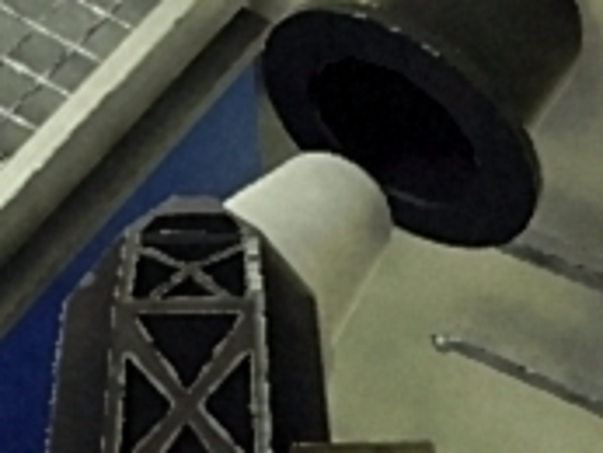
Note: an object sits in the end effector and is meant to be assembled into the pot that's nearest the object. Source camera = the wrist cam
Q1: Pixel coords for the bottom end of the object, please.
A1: (333, 211)
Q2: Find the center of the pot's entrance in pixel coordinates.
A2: (392, 135)
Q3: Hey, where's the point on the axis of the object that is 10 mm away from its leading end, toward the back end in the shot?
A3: (302, 243)
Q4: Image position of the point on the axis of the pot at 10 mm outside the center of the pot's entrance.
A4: (356, 179)
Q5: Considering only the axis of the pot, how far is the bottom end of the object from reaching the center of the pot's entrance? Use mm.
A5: 15 mm
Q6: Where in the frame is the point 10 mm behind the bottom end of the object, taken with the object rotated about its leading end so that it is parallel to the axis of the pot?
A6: (295, 257)
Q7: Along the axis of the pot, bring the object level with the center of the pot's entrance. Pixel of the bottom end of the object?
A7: (387, 142)
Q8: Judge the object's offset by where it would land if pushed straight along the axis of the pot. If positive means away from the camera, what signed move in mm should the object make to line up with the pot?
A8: -3 mm
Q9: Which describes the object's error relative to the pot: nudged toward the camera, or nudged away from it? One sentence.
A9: It's nudged away from the camera.
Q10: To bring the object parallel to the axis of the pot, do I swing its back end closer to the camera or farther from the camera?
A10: farther
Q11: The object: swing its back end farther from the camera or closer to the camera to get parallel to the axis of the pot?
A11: farther
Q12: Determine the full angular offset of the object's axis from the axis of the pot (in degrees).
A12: 22
